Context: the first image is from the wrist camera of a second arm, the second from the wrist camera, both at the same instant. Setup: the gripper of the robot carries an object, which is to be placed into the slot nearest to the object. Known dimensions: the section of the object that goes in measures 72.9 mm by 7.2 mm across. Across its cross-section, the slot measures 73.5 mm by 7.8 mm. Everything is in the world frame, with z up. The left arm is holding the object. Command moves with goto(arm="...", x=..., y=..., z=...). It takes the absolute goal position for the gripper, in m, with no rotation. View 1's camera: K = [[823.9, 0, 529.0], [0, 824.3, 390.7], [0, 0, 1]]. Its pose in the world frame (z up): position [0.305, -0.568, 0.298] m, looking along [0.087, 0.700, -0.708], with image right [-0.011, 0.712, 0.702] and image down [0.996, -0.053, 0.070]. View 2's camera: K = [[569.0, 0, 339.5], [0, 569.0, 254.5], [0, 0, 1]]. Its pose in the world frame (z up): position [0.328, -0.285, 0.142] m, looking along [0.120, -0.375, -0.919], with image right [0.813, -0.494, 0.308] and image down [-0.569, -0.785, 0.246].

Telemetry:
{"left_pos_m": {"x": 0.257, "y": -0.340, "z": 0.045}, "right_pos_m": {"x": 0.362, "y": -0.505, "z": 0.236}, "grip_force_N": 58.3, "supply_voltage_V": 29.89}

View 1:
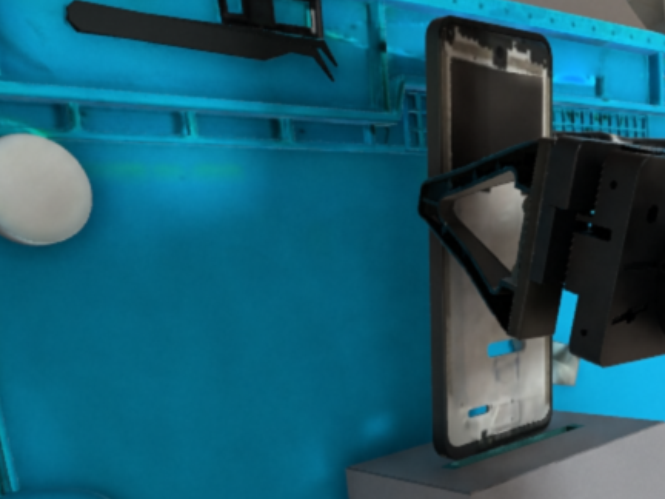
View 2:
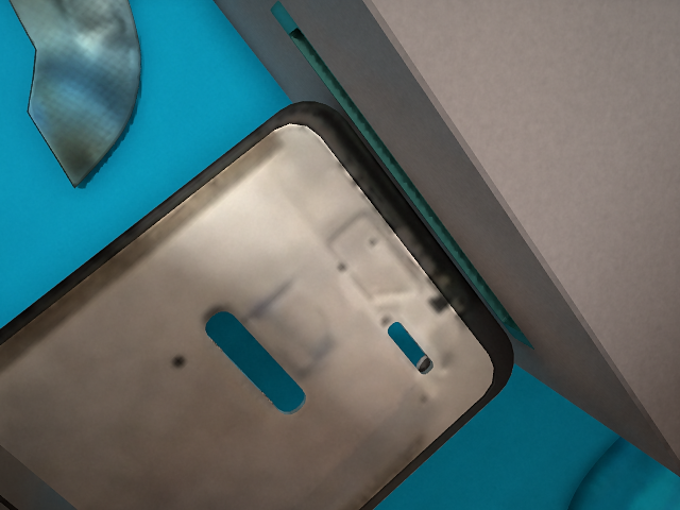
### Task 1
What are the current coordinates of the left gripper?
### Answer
{"x": 0.257, "y": -0.340, "z": 0.045}
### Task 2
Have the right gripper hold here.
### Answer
goto(arm="right", x=0.362, y=-0.505, z=0.236)
